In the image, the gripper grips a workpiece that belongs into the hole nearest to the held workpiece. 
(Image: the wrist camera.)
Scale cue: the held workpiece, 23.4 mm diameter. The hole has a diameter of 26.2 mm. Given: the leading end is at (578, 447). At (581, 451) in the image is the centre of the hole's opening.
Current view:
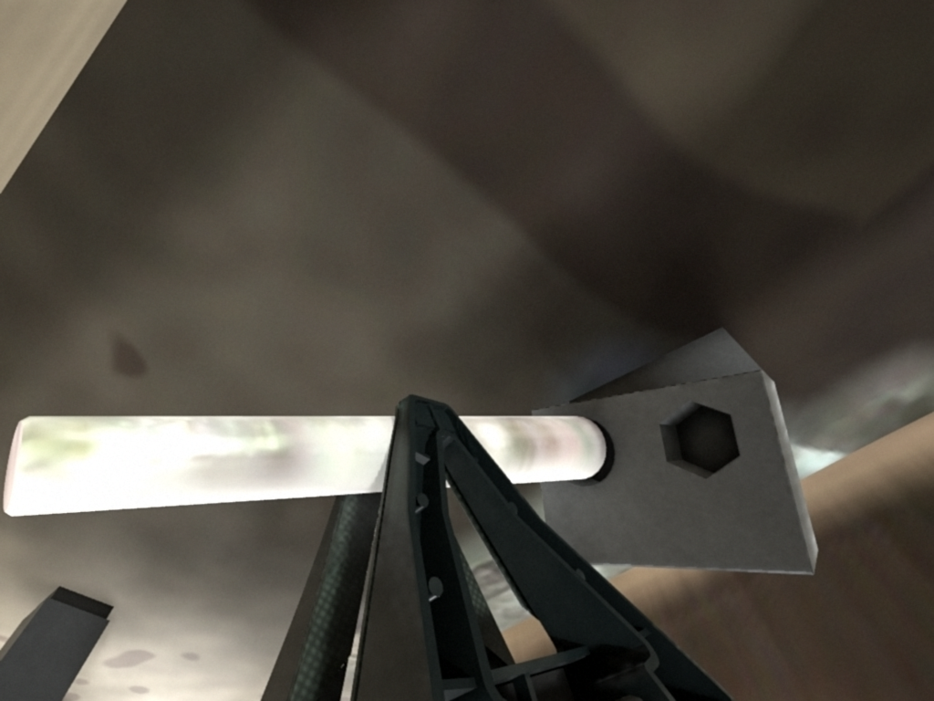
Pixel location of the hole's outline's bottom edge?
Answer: (584, 486)
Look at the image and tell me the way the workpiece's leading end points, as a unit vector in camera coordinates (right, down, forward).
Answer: [0.66, 0.14, 0.74]
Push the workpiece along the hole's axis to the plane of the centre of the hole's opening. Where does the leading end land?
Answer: (580, 447)
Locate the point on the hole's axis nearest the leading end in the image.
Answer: (578, 451)
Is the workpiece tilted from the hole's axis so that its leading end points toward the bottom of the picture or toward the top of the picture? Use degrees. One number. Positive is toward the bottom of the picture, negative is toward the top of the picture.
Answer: -0.2
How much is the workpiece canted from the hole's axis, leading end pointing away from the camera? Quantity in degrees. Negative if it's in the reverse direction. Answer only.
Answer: -3.4
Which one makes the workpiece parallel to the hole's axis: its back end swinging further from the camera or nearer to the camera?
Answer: nearer
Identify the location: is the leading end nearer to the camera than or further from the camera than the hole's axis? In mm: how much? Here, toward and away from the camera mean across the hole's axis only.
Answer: further, 0.2 mm
